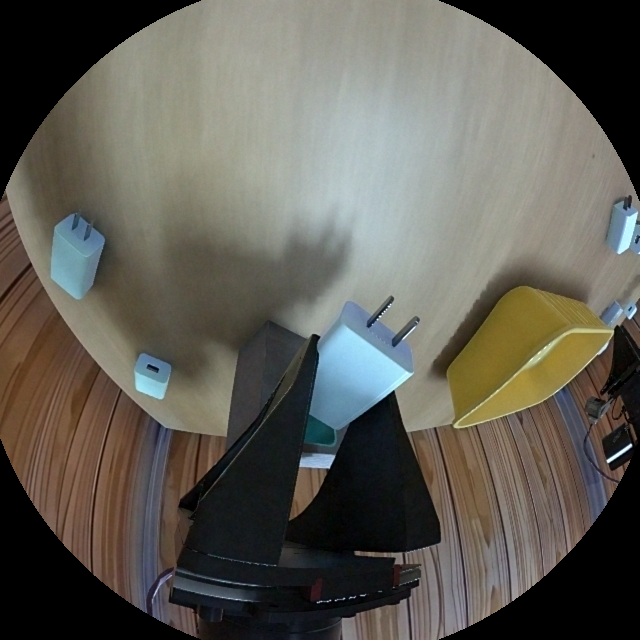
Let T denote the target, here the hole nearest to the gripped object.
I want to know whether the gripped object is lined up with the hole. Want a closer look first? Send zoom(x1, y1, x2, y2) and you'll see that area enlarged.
zoom(110, 250, 470, 610)
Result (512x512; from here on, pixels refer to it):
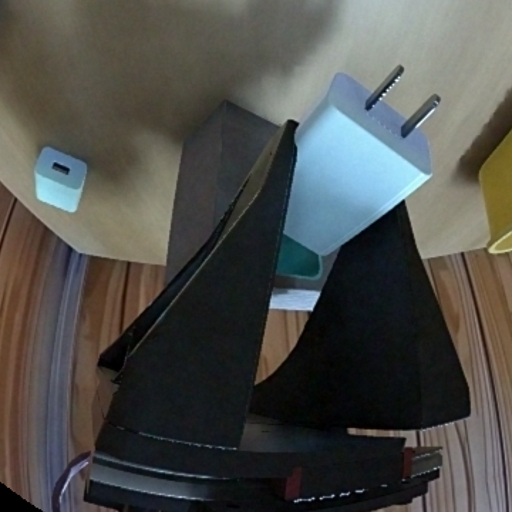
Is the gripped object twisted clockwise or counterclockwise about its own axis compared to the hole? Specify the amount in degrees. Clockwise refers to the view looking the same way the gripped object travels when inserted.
Clockwise, 27 degrees
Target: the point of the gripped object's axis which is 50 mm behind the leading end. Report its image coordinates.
[390, 115]
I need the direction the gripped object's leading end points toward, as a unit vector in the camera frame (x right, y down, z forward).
[-0.53, 0.69, 0.50]
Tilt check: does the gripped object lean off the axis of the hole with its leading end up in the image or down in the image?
Down
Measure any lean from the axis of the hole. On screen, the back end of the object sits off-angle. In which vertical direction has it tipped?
Up
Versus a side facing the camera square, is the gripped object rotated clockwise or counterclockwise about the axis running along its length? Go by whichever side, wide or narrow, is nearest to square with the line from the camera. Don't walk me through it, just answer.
Counterclockwise
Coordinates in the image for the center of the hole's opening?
[282, 241]
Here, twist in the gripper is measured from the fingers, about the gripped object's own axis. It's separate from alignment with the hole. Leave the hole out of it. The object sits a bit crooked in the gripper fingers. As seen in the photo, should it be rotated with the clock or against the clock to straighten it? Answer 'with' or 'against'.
against
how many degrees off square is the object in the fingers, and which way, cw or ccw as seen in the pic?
16° cw
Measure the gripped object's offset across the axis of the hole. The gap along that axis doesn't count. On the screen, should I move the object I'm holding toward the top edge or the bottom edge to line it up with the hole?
bottom
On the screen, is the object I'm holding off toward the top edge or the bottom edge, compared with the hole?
top
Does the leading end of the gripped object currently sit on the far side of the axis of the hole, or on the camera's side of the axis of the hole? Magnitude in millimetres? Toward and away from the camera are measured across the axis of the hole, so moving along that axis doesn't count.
Camera's side, 12.9 mm
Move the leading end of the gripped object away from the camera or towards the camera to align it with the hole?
Away
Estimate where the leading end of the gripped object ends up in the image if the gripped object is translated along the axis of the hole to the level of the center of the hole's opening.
[252, 232]
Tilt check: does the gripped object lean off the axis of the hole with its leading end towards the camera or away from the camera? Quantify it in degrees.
Away, 4 degrees
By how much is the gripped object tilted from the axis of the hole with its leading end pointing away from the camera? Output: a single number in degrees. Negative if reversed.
4
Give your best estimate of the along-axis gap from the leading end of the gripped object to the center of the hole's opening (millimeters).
25.4 mm
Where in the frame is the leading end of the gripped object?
[293, 210]
